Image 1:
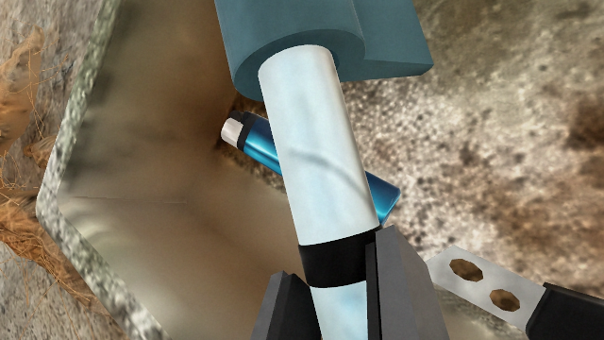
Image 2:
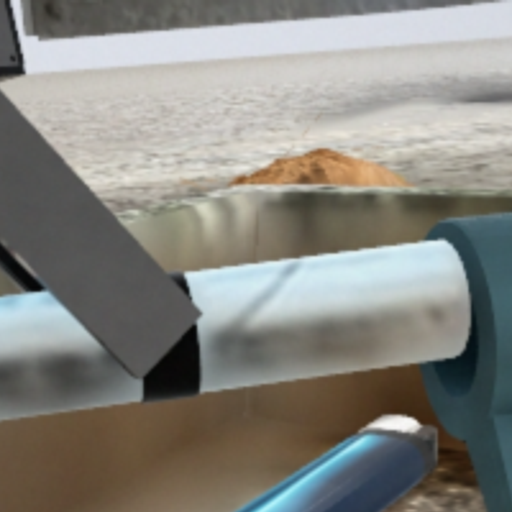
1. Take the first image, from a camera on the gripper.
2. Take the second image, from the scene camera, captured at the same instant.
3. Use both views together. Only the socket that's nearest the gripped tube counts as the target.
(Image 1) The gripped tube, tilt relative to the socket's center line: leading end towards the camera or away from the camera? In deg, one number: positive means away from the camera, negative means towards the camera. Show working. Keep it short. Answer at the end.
Leading end at (294, 66)
50 mm back along its center line: (348, 267)
If it were straight, that would be at (348, 269)
The difference has a component of 1.5 px away from the camera
At about 0.86 px/mm, that's 1.5 / 0.86 = 1.7 mm
Its tail end leans asin(1.7 / 50) = 2° that way, so its leading end points towards the camera
Answer: -2
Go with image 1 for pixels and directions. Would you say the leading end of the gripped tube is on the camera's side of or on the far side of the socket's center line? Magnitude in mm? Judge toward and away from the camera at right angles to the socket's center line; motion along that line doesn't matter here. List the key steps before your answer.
Image 1: leading end at (294, 66), socket at (300, 72)
Image 2: leading end at (448, 298), socket at (451, 331)
Let g be the gap along the axis, d the offset away from image 1's camera, and s the offset to the right in image 1
s ≈ -1.0 mm
In image 1 it looks -1.8 mm out along the axis: 0.9 g + 0.45 d = -1.8
In image 2 it looks -5.3 mm across the axis (down is positive): 0.81 d + 0.59 s = -5.3
Solving: g = 0.9 mm, d = -5.8 mm
Answer: 5.8 mm to the camera's side
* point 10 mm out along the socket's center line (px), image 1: (309, 107)
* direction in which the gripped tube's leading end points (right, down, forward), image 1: [-0.25, -0.96, 0.12]
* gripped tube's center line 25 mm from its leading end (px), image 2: (295, 319)
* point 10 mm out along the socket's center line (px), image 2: (391, 338)
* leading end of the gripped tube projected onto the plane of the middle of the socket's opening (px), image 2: (453, 298)
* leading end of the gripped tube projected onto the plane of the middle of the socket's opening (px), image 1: (294, 63)
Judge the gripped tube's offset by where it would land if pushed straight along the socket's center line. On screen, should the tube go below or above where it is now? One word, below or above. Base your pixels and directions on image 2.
below
